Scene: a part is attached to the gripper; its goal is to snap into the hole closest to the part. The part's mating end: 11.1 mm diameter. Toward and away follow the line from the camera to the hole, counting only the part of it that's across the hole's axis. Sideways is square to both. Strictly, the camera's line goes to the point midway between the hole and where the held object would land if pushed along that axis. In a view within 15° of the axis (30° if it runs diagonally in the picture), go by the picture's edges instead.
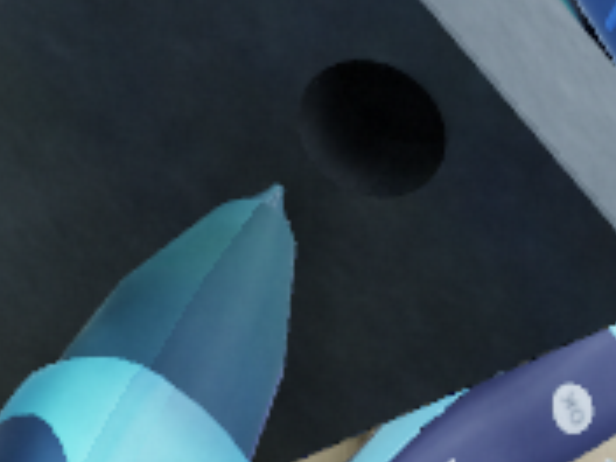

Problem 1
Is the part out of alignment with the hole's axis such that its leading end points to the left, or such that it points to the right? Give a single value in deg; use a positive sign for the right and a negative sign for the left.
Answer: -6

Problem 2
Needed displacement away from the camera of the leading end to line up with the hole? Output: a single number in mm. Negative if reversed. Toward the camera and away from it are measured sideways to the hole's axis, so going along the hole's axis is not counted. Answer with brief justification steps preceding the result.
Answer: Leading end at (278, 189), hole at (369, 131)
Gap along the axis ≈ 7.3 mm
Pushed straight in, it lands at (308, 152)
Its miss has a component of 54.4 px further from the camera
Scale that way ≈ 8.52 px/mm
Offset = 54.4 / 8.52 = 6.4 mm
Final answer: -6.4

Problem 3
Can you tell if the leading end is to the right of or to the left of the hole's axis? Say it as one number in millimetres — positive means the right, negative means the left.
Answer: -3.3

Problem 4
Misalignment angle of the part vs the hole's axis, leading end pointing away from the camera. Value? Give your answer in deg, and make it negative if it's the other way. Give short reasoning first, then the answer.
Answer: If it were straight, the part would be seen about 39° from end-on
It's seen about 47° from end-on
Its rear end leans 47 - 39 = 8° further from the camera, so its leading end points nearer to the camera
Final answer: -8
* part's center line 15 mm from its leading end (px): (214, 296)
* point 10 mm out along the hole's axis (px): (329, 182)
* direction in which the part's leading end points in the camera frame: [0.47, -0.67, 0.57]
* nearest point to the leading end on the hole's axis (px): (340, 167)
